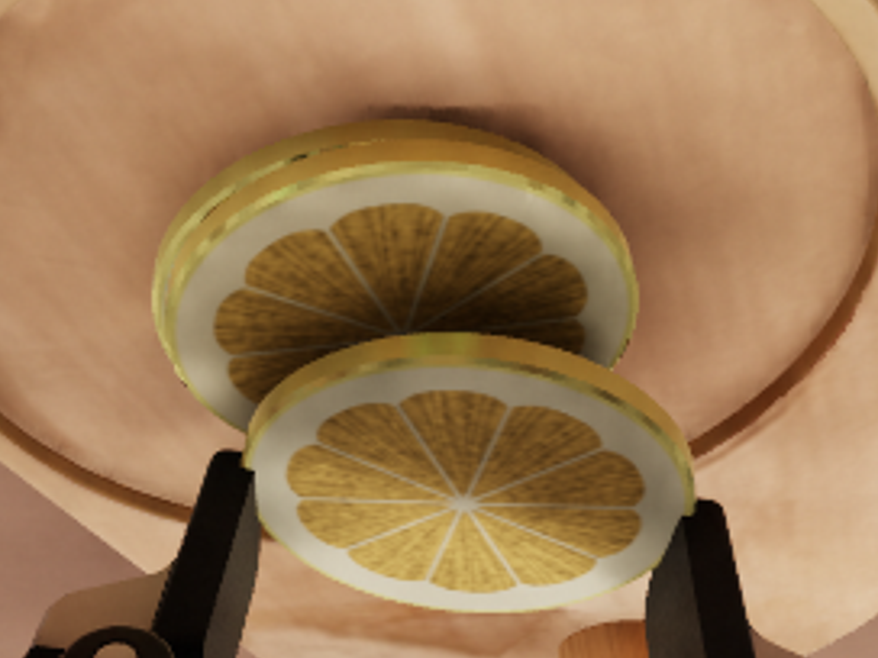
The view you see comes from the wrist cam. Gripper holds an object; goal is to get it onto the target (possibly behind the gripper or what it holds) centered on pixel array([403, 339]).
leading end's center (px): (466, 477)
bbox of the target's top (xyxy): [167, 164, 638, 468]
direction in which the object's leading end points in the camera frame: [0.10, -0.81, 0.58]
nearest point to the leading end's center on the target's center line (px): (409, 405)

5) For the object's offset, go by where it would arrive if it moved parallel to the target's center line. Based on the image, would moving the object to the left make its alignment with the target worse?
No

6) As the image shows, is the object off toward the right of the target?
Yes

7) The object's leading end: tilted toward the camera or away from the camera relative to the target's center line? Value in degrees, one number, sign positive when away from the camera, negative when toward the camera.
3

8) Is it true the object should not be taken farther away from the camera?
Yes

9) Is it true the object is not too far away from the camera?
No

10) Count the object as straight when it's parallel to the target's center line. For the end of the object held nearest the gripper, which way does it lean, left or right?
left

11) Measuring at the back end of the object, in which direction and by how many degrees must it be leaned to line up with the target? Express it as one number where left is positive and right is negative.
-10°
